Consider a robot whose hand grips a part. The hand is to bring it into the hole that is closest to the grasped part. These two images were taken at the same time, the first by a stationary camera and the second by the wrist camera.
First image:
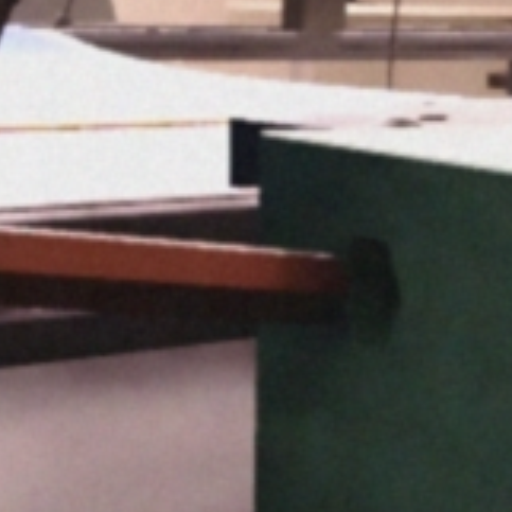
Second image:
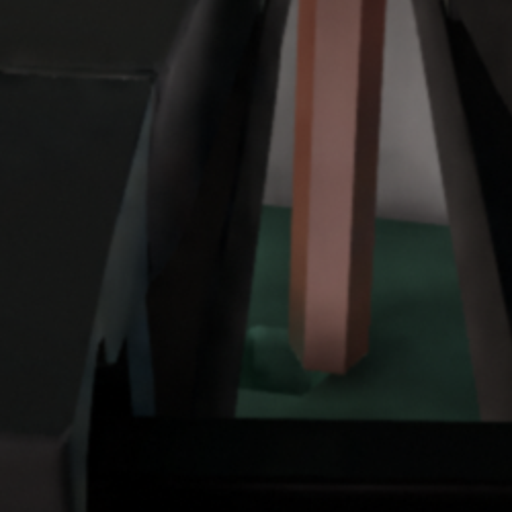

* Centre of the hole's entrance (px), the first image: (369, 291)
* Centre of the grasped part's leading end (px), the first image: (330, 289)
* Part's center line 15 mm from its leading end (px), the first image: (179, 278)
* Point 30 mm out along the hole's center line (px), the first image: (46, 317)
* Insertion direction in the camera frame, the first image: [0.80, -0.04, 0.60]
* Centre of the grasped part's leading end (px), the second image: (327, 350)
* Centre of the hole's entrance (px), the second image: (277, 360)
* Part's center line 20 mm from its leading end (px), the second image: (336, 164)
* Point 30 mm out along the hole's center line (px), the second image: (291, 51)
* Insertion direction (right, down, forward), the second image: [-0.03, 0.94, 0.33]
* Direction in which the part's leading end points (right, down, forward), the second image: [-0.01, 0.89, 0.45]
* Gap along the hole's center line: 1.4 mm
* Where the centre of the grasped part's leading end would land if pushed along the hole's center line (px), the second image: (327, 364)
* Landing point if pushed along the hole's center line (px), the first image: (343, 288)

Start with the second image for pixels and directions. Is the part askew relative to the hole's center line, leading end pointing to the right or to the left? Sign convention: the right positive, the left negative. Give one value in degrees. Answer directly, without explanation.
0.3

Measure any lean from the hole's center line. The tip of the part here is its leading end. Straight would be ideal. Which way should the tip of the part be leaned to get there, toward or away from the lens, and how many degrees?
Toward the lens, 7.4°

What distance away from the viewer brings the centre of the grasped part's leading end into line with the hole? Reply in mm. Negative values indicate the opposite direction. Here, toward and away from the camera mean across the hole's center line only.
0.1

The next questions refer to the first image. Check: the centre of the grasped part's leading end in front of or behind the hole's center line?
Behind
